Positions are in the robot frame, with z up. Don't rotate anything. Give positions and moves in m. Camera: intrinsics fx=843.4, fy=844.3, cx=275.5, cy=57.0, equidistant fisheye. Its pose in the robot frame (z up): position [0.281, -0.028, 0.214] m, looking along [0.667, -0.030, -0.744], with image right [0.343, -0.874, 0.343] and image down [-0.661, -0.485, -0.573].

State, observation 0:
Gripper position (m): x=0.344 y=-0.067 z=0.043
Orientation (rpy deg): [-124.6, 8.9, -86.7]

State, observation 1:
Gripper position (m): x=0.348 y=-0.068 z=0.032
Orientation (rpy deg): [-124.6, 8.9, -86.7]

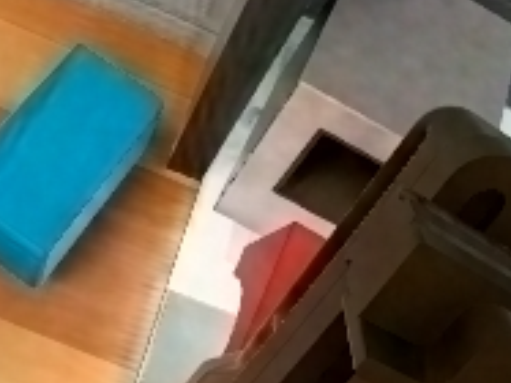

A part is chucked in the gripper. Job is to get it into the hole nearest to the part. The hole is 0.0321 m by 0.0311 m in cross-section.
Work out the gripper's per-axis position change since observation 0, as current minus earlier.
x=0.004 y=-0.001 z=-0.011

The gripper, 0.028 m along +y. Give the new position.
x=0.348 y=-0.040 z=0.032
